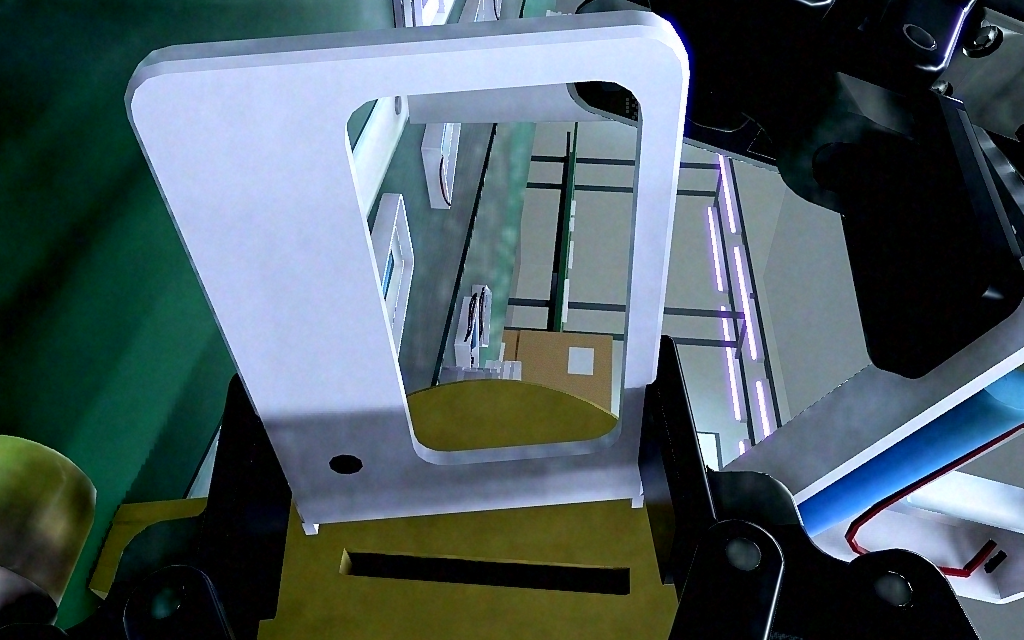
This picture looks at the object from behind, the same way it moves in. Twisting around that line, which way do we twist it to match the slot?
Clockwise.
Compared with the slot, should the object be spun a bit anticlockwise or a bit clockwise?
clockwise
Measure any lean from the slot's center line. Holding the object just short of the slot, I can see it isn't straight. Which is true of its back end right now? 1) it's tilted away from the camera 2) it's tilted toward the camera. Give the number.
1
